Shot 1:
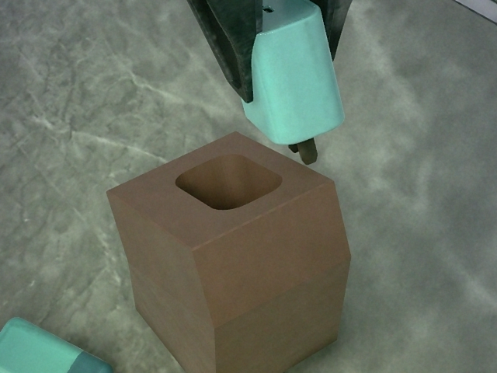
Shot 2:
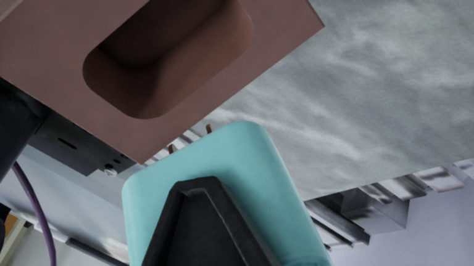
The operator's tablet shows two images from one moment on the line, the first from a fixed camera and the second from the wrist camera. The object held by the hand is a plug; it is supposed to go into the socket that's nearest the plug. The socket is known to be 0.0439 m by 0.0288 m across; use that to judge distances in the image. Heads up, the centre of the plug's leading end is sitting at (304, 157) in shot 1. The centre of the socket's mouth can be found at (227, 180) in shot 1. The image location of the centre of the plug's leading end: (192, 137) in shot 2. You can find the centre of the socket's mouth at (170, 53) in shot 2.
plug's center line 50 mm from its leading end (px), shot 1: (272, 30)
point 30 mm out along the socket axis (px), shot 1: (207, 107)
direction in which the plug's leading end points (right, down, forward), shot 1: [0.24, 0.87, 0.44]
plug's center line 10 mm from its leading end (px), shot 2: (198, 160)
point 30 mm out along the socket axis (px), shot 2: (193, 128)
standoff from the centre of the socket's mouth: 2.5 mm
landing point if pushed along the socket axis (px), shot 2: (190, 132)
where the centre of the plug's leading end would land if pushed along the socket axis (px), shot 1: (305, 163)

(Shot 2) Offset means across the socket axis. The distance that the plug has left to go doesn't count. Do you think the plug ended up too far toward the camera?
No

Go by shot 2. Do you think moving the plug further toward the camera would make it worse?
No

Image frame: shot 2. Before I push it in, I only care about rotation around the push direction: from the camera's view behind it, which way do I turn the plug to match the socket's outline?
Counterclockwise

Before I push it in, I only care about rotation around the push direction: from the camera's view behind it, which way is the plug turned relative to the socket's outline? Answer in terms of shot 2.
Clockwise

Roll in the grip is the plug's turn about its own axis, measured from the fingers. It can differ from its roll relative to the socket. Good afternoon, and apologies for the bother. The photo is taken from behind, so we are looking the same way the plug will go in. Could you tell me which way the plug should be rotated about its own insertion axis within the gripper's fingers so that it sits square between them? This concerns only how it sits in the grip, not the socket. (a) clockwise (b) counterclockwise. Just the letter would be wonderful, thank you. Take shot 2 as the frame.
b

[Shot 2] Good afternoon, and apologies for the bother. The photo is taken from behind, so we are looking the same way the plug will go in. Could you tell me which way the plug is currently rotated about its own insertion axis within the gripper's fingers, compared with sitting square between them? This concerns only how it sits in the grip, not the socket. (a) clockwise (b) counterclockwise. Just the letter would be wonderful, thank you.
a
